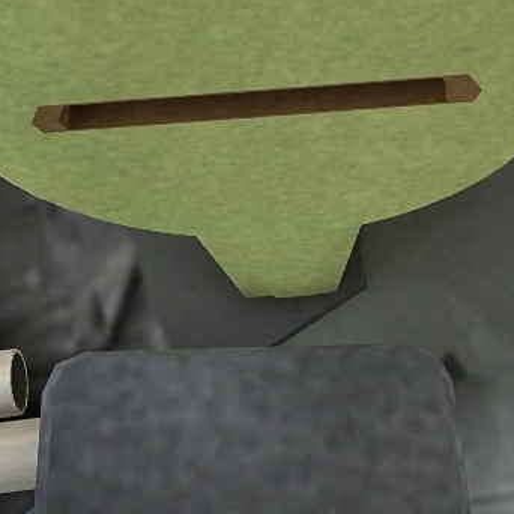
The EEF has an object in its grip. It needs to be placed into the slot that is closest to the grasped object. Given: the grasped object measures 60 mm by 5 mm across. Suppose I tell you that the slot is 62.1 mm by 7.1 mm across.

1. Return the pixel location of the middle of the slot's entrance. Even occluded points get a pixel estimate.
(253, 104)

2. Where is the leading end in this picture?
(247, 347)

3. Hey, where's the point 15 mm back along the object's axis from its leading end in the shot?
(251, 449)

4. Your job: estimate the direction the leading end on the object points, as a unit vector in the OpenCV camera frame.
[-0.04, -0.81, 0.58]

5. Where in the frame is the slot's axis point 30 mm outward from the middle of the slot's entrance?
(258, 286)

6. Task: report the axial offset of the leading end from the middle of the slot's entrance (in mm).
33

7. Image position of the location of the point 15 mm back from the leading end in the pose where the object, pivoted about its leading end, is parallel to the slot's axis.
(250, 450)

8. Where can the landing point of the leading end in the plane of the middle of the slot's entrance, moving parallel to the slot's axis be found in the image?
(243, 151)

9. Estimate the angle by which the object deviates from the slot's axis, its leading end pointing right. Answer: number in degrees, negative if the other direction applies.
-1

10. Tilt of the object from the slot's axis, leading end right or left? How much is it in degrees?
1° left

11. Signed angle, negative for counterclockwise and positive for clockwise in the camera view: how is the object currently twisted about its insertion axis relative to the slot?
8°

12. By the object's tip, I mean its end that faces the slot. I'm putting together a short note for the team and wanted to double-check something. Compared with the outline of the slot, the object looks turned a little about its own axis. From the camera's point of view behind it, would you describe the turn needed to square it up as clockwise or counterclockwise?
Counterclockwise

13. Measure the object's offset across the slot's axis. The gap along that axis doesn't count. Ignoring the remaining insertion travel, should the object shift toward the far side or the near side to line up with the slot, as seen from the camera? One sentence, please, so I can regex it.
It should shift toward the near side.

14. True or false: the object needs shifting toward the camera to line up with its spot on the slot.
True

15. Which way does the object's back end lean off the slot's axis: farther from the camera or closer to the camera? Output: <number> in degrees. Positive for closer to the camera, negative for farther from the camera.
0

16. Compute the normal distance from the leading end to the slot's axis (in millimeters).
15
